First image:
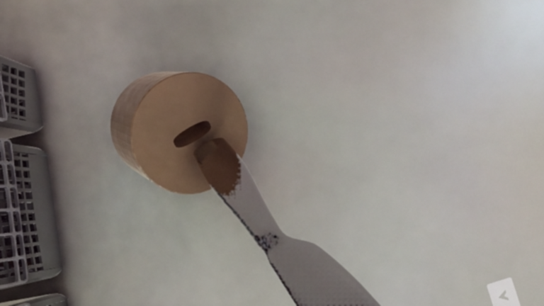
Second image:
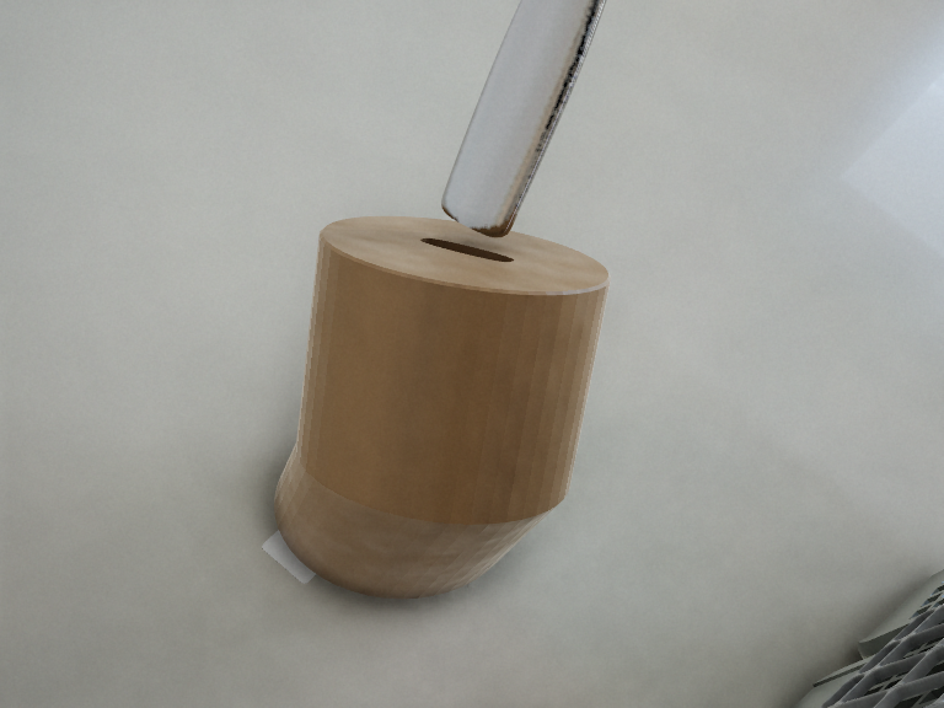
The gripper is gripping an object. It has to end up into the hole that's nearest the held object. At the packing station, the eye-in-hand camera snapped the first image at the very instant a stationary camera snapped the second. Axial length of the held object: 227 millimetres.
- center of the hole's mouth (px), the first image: (192, 134)
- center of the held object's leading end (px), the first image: (207, 145)
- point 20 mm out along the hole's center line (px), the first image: (205, 138)
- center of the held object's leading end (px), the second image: (470, 226)
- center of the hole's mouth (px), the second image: (466, 249)
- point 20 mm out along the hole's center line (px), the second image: (480, 160)
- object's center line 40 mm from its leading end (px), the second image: (538, 59)
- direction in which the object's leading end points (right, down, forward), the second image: [-0.37, 0.88, 0.29]
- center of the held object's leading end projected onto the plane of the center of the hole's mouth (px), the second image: (468, 241)
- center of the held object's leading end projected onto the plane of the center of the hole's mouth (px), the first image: (205, 145)

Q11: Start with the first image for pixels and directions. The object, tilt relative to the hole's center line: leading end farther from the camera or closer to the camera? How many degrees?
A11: farther, 5°

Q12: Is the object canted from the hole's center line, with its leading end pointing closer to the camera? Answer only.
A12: no

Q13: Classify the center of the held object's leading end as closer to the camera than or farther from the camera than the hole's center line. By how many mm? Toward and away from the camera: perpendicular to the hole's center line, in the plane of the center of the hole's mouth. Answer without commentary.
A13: farther, 9.0 mm

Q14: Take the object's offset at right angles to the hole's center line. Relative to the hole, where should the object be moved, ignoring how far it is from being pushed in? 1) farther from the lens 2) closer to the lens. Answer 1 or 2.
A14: 2

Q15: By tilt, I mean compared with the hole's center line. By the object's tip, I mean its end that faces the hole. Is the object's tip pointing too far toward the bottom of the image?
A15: No

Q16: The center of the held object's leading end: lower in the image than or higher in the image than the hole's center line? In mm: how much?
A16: lower, 3.4 mm

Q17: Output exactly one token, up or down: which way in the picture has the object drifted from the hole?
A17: down

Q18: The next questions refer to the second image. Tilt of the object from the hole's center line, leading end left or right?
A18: left
